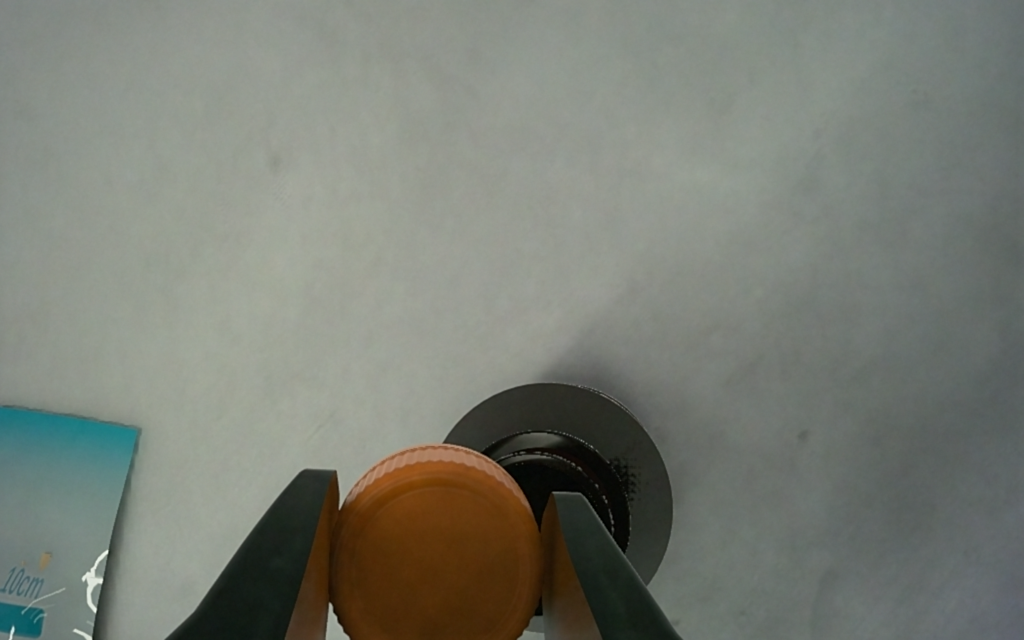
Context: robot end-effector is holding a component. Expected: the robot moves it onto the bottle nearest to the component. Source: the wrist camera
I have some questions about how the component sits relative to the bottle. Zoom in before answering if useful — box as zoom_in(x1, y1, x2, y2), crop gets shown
zoom_in(160, 140, 660, 640)
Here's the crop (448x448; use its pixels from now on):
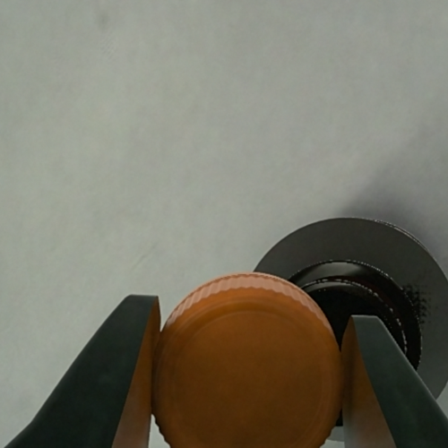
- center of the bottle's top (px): (332, 353)
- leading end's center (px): (246, 362)
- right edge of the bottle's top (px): (406, 354)
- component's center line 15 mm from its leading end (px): (247, 384)
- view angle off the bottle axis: 9°
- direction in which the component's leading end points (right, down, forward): [-0.08, 0.01, 1.00]
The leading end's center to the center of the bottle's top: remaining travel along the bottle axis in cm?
Unclear from nearly end-on: probably 0.00 to 1.10 cm. A side view would help.
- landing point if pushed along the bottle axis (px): (252, 357)
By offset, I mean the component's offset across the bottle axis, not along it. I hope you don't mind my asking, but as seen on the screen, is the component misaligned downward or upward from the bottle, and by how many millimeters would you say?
Downward, 0.9 mm
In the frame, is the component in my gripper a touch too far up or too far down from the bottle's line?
down
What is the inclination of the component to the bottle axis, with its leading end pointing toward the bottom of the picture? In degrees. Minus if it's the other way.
-3
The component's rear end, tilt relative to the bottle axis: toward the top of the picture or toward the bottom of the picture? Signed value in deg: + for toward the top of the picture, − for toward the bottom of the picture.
-3
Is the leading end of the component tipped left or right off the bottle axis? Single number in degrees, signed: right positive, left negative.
-11
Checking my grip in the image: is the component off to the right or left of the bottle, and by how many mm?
Left, 13.4 mm
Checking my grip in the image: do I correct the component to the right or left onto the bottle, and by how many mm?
Right, 13.4 mm
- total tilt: 11°
